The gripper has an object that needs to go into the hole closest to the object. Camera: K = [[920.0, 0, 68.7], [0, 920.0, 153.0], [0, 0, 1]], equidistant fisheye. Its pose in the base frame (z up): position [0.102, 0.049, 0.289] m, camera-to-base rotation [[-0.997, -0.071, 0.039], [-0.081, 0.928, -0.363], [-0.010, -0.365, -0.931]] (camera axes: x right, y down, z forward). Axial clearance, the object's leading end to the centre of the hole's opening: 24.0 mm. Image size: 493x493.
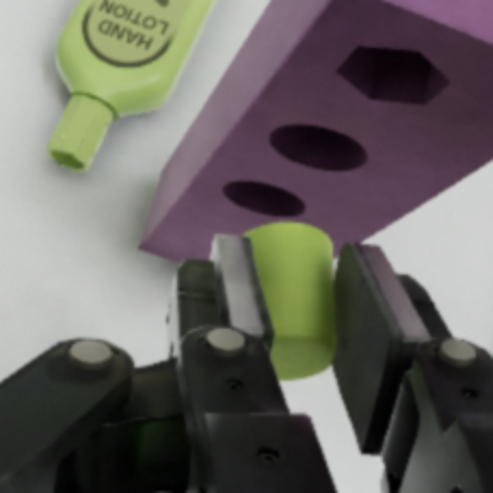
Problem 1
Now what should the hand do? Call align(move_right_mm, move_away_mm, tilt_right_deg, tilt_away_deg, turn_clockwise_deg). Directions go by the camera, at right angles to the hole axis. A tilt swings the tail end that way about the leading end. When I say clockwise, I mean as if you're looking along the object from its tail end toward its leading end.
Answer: align(2.5, 3.5, -15, 15, 0)
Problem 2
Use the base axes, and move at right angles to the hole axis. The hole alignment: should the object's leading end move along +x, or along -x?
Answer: -x
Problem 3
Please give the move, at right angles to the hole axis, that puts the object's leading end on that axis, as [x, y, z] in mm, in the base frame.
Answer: [-2.9, 0.7, -3.1]
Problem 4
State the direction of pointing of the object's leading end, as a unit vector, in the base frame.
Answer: [0.01, -0.96, -0.29]
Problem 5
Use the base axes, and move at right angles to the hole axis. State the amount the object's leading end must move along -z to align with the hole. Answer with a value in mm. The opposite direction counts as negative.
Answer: 3
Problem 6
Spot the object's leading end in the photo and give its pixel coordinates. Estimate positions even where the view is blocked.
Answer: (282, 249)
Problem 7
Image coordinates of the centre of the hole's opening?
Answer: (318, 148)
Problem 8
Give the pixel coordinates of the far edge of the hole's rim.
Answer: (313, 168)
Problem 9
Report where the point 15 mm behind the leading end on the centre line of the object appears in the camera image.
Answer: (286, 317)
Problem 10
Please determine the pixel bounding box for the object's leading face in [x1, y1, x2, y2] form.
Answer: [232, 220, 332, 274]
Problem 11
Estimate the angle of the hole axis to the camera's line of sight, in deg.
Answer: 65 degrees
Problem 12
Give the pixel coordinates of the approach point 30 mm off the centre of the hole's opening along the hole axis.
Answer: (286, 285)
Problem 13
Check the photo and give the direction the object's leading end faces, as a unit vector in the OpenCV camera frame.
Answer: [0.07, -0.78, 0.62]
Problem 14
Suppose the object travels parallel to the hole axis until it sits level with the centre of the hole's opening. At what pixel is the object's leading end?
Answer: (308, 139)
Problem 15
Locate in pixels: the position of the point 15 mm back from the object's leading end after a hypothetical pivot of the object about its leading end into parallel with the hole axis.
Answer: (263, 322)
